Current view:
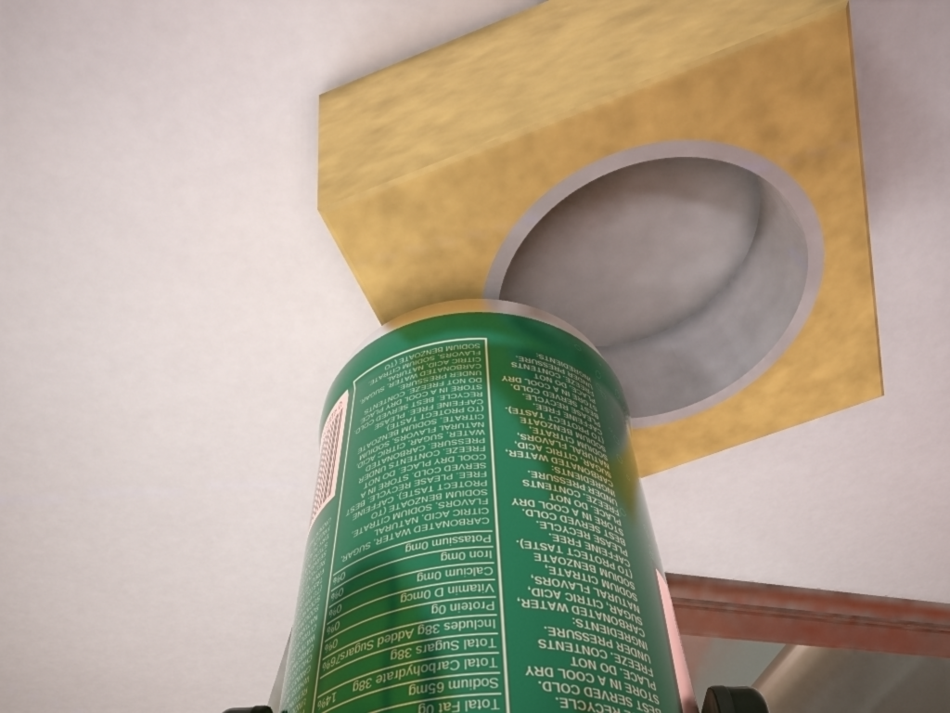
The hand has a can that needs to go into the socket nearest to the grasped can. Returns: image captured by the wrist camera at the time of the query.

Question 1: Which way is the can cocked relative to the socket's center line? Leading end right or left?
Right
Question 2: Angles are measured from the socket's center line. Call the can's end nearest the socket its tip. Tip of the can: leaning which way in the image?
Right
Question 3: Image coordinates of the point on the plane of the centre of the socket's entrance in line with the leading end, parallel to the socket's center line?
[472, 397]
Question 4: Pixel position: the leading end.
[474, 408]
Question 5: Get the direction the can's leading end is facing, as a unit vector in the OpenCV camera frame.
[-0.03, -0.65, 0.76]
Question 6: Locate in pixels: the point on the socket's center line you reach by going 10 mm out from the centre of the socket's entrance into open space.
[669, 335]
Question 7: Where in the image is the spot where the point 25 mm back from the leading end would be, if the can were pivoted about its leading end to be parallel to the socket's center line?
[494, 511]
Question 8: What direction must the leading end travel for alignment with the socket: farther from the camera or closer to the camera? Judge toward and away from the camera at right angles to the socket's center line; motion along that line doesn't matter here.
Closer
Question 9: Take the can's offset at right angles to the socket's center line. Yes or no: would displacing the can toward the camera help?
Yes
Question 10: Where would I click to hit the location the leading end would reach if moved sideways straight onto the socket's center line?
[658, 312]
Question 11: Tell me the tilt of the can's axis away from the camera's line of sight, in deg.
44.1
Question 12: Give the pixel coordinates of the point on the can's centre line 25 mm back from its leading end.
[478, 515]
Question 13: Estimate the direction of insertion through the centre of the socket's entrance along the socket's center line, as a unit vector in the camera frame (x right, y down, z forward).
[-0.13, -0.62, 0.77]
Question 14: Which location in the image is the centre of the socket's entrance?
[653, 301]
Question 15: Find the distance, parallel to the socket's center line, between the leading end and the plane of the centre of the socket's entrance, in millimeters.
3.2 mm
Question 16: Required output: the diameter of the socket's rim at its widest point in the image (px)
323
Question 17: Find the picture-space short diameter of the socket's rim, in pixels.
244
